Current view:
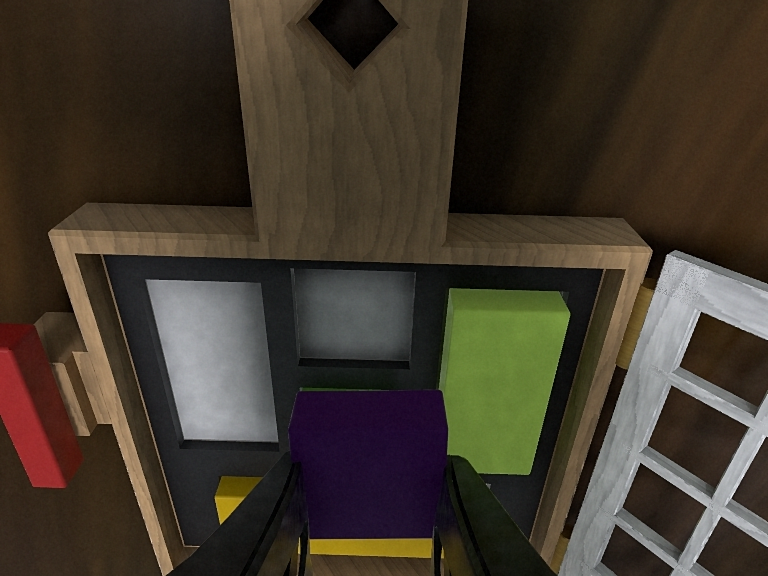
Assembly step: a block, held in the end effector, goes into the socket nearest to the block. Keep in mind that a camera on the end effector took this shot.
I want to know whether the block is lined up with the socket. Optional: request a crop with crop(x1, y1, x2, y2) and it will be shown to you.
crop(190, 176, 590, 576)
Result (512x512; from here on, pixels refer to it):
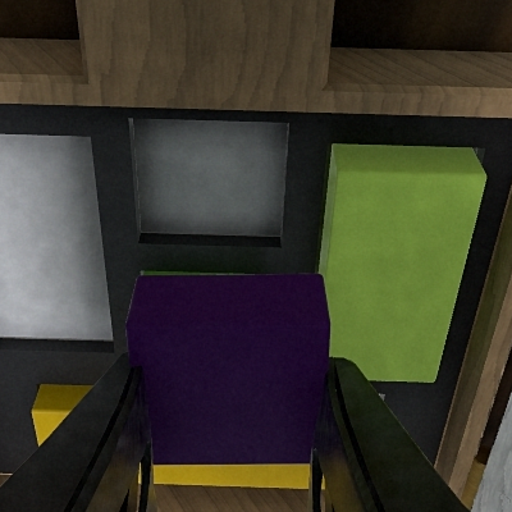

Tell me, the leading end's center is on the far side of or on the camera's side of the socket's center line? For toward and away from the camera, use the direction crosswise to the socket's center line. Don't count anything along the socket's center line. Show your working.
Leading end at (232, 343), socket at (209, 186)
Gap along the axis ≈ 35.2 mm
Pushed straight in, it lands at (238, 207)
Its miss has a component of 18.5 px away from the camera
Scale that way ≈ 4.13 px/mm
Offset = 18.5 / 4.13 = 4.5 mm
Answer: Far side

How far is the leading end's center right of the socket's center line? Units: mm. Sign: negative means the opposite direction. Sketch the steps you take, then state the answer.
Leading end at (232, 343), socket at (209, 186)
Gap along the axis ≈ 35.2 mm
Pushed straight in, it lands at (238, 207)
Its miss has a component of 30.6 px right
Scale that way ≈ 5.07 px/mm
Offset = 30.6 / 5.07 = 6.0 mm
Answer: +6.0

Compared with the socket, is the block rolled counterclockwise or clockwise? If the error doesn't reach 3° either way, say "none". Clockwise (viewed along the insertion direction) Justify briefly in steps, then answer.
Across its leading end, its midline runs from (144, 344) to (320, 343)
Matched to the socket, that would run from (143, 341) to (320, 345)
So it's rolled about 2° counterclockwise
Answer: none

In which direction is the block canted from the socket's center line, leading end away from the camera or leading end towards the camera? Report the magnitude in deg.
Away, 5°

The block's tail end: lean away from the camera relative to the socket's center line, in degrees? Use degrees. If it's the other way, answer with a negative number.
-5

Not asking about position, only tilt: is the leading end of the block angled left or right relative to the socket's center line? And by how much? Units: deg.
0°

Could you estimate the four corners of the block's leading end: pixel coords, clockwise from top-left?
(136, 273), (323, 271), (317, 407), (150, 408)

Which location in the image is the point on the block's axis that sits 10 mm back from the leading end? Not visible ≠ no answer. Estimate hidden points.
(230, 394)

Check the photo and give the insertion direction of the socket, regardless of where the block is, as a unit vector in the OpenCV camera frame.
[0.01, -0.52, 0.86]

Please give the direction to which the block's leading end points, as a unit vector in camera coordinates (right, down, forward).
[0.00, -0.44, 0.90]

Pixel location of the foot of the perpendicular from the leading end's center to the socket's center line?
(194, 320)

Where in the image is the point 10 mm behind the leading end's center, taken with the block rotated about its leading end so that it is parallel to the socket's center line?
(229, 398)
